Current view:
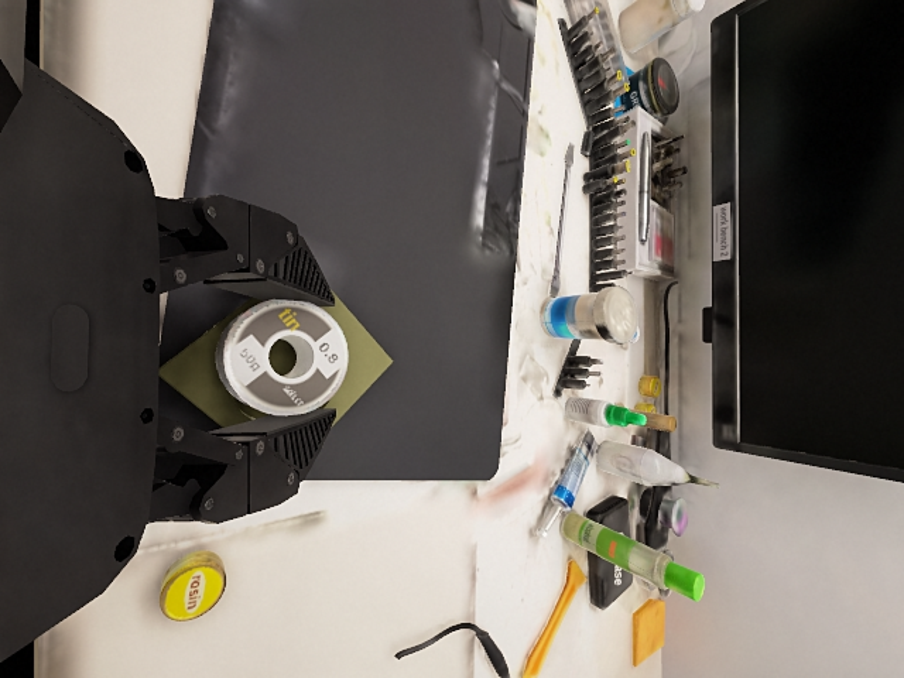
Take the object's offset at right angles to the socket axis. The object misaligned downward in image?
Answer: No
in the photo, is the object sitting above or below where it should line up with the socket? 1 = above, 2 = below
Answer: 1
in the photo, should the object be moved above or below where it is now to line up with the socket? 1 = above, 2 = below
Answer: 2
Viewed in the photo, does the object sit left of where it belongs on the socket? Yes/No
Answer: Yes
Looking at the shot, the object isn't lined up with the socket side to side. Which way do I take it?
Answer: Right
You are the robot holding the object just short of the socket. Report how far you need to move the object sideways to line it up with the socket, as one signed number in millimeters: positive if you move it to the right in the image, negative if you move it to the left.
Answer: +6.0 mm
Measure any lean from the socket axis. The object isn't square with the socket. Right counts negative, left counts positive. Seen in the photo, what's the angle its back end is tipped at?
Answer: -2°
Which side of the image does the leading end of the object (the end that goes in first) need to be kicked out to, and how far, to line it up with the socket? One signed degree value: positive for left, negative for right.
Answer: -2°
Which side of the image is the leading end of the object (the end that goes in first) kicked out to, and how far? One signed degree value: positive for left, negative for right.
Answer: 2°
